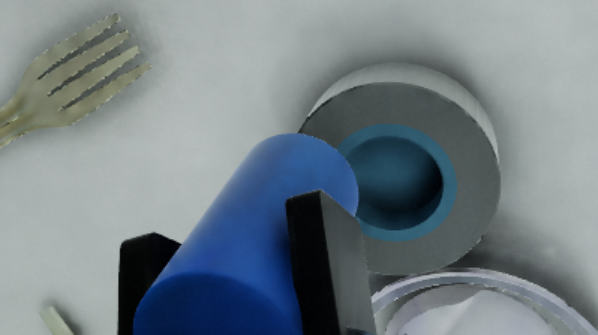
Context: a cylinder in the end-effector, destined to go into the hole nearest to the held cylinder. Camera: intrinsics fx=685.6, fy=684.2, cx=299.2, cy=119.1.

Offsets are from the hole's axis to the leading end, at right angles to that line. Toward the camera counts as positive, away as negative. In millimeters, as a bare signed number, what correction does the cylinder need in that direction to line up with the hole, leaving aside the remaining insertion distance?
-8.5
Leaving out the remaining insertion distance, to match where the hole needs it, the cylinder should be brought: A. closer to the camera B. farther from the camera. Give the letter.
B
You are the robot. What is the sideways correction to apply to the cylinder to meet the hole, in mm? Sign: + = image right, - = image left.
+22.4 mm
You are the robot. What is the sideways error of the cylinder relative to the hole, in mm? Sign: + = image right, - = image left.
-22.4 mm
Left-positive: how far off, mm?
22.4 mm
